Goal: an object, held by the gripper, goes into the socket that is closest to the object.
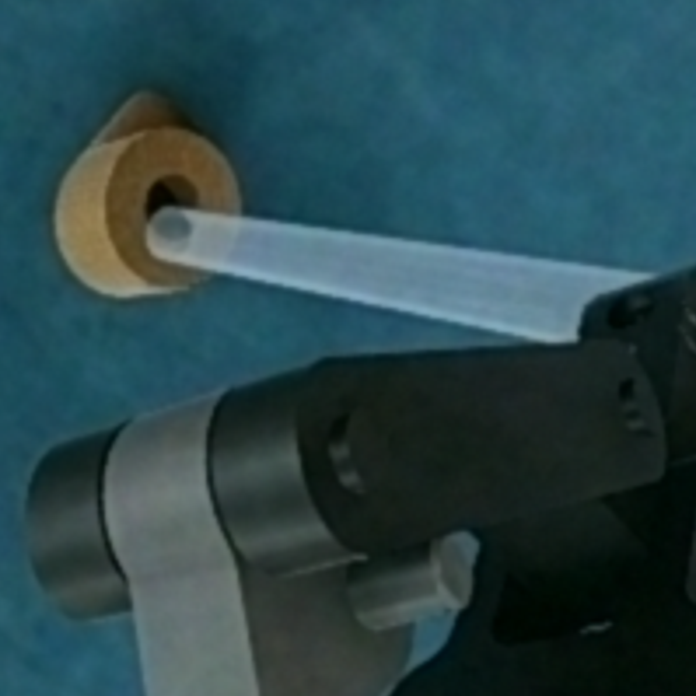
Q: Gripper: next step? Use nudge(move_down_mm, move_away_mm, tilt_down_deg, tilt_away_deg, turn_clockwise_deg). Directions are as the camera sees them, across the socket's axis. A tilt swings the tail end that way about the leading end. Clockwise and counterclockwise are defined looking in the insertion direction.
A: nudge(-5.4, 7.4, -8, 3, 0)
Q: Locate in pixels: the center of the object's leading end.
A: [168, 233]
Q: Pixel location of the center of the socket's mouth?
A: [173, 206]
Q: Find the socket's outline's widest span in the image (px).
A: 67 px
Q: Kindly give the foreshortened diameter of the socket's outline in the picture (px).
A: 56 px
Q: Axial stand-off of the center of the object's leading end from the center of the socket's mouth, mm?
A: 10 mm
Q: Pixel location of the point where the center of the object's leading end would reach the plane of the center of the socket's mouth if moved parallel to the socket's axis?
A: [148, 237]
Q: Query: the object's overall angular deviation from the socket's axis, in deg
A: 8.5 degrees
